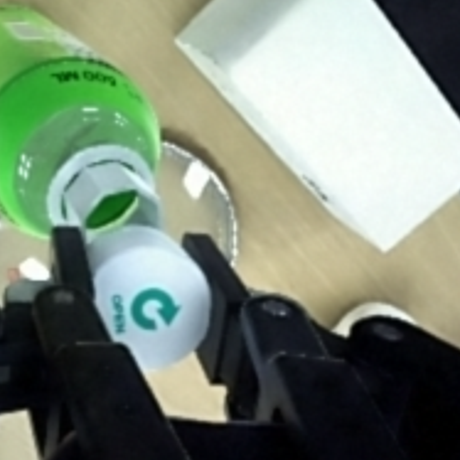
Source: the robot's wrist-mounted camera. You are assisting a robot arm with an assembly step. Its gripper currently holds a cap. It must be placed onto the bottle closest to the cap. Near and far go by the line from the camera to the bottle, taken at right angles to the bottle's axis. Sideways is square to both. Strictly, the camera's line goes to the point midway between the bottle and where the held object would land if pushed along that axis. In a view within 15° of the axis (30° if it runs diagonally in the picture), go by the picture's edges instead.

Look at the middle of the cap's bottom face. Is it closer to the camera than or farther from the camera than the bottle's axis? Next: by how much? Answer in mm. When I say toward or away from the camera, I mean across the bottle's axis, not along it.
farther, 6.9 mm
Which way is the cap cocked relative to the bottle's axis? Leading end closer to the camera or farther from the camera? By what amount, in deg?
farther, 17.0°
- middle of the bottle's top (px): (122, 226)
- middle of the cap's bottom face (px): (131, 281)
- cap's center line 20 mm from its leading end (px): (147, 308)
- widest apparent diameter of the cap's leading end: 118 px
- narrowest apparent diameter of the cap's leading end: 111 px
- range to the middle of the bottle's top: 17.4 cm
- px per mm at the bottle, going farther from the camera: 3.2
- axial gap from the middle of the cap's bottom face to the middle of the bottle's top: 12.9 mm
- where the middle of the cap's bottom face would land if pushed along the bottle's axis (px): (115, 256)
